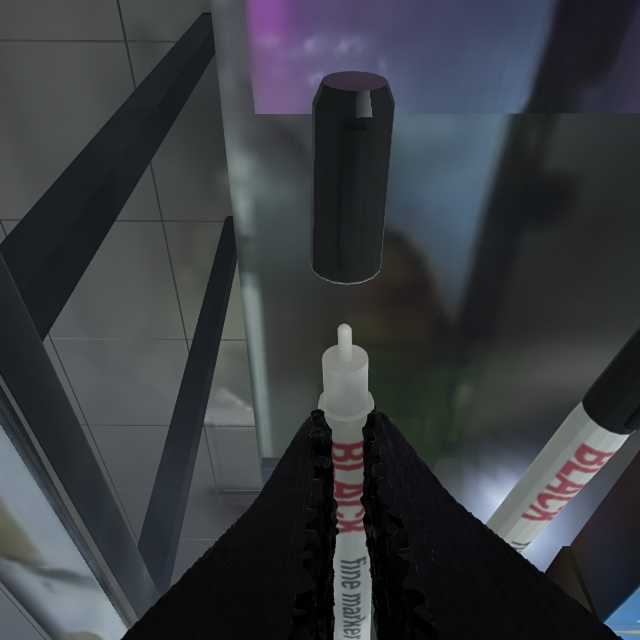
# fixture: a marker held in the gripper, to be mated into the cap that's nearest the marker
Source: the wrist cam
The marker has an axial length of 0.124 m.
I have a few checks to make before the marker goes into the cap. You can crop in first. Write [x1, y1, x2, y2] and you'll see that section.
[190, 230, 480, 520]
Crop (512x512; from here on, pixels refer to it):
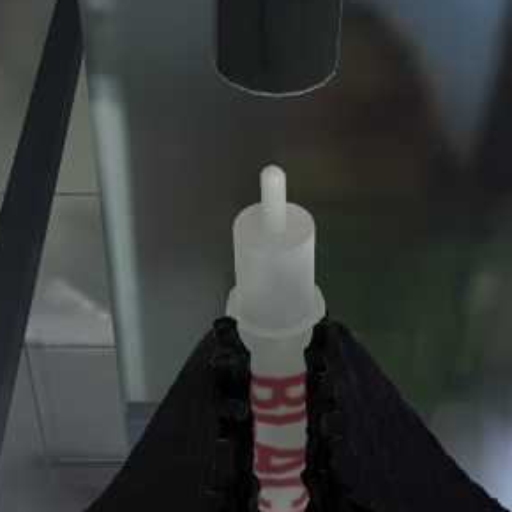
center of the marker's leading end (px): (272, 167)
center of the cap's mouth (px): (274, 61)
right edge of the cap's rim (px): (327, 64)
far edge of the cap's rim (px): (276, 32)
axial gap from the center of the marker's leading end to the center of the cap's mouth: 9 mm
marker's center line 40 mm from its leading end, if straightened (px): (259, 428)
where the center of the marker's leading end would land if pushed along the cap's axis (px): (276, 81)
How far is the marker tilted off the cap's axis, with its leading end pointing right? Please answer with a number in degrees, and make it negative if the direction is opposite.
-3
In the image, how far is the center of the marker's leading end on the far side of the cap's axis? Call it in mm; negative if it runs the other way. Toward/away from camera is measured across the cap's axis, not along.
-3
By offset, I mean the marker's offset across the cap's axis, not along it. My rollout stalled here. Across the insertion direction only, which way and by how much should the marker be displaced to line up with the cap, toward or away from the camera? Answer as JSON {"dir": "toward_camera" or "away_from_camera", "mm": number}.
{"dir": "away_from_camera", "mm": 3}
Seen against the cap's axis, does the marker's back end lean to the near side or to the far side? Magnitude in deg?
near side, 5°
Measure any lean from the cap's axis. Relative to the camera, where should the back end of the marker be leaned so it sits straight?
Away from the camera
